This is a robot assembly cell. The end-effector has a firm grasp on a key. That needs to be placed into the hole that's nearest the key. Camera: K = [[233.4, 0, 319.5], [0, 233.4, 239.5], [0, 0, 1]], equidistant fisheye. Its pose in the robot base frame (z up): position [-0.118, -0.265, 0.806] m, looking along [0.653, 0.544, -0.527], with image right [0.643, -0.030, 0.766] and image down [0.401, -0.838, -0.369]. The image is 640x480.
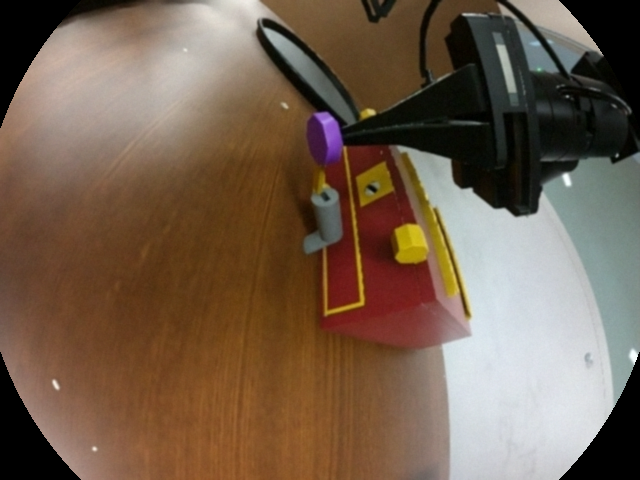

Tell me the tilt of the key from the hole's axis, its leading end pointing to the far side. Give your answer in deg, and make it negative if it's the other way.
7.6

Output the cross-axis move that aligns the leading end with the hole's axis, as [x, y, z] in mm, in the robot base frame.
[2.4, -2.8, 4.1]

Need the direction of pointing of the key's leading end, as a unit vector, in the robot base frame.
[0.71, 0.04, -0.71]

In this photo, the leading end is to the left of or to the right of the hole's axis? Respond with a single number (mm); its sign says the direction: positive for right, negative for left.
-4.4

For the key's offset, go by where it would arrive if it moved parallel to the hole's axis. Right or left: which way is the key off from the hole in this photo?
It's off to the left.

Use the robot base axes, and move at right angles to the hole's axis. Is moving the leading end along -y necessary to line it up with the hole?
yes

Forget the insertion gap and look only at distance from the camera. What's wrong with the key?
Too far from the camera.

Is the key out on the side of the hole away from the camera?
Yes

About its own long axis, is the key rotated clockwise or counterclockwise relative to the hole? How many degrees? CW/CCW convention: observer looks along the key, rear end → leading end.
Can't tell exactly from this view: probably between 13.0° clockwise and 15.0° counterclockwise. I'd look again from closer, or from another side.

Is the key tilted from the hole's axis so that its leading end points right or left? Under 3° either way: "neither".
left

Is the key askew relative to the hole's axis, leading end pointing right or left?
left

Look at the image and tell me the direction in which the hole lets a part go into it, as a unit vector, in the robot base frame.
[0.85, -0.07, -0.53]

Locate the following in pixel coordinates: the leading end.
(316, 192)

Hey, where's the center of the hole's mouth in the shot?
(324, 196)

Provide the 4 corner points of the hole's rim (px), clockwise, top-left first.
(318, 193), (324, 191), (331, 199), (325, 201)

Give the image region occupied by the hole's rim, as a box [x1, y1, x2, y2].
[318, 191, 331, 201]

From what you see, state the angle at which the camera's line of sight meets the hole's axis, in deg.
47.6°

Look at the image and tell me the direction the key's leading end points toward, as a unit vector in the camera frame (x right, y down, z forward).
[-0.09, 0.51, 0.86]

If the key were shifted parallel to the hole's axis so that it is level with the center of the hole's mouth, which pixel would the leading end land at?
(317, 194)

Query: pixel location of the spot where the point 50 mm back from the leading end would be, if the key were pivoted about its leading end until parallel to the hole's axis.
(301, 120)

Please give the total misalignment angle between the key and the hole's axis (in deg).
14.3°
